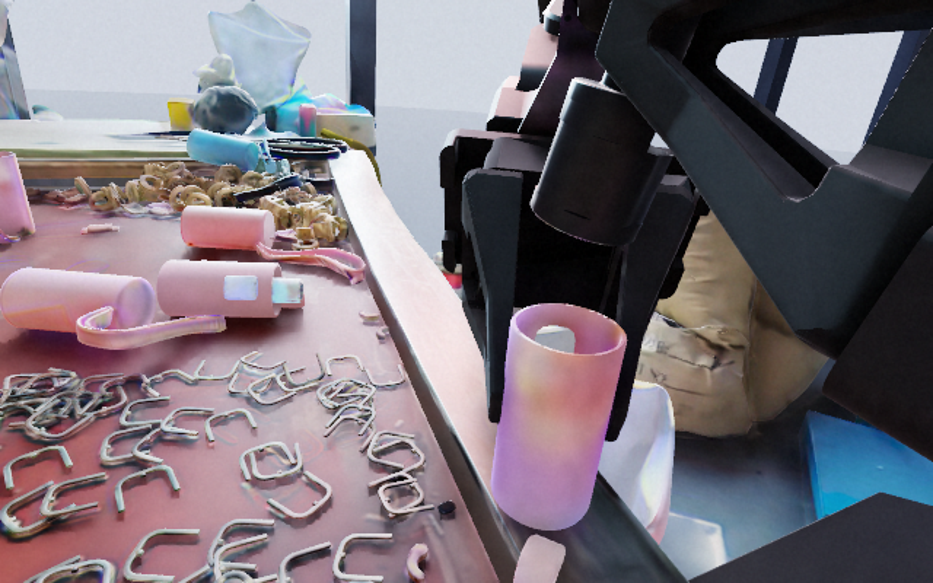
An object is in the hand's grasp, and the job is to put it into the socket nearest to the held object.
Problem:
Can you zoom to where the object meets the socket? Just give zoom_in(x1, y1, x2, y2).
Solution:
zoom_in(350, 0, 760, 410)
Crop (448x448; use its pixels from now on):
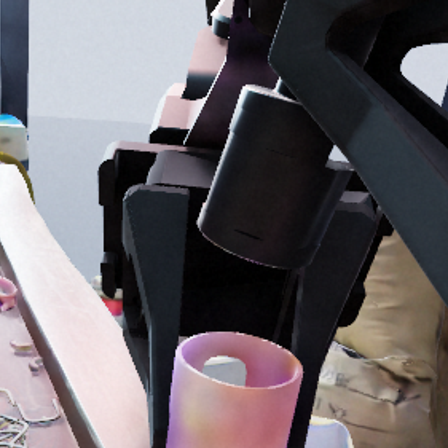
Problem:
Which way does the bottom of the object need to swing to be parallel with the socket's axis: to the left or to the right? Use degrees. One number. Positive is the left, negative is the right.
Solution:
-12
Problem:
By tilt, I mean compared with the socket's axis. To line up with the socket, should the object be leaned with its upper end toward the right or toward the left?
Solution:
Its upper end should be leaned toward the left.
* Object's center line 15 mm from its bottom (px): [277, 180]
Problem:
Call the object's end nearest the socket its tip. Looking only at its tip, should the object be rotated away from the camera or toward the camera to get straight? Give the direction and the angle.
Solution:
Toward the camera, 2°
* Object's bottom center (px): [252, 243]
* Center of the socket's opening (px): [238, 357]
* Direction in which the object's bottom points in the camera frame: [-0.26, 0.85, 0.46]
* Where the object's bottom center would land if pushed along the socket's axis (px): [233, 354]
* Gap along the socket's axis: 28.8 mm
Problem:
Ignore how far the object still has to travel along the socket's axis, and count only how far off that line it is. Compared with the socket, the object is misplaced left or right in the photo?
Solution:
Left
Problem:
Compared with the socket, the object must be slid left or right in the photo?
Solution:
Right
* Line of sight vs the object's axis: 74 deg
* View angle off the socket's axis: 64 deg
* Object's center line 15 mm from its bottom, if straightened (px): [264, 177]
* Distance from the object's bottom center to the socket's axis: 1.7 mm
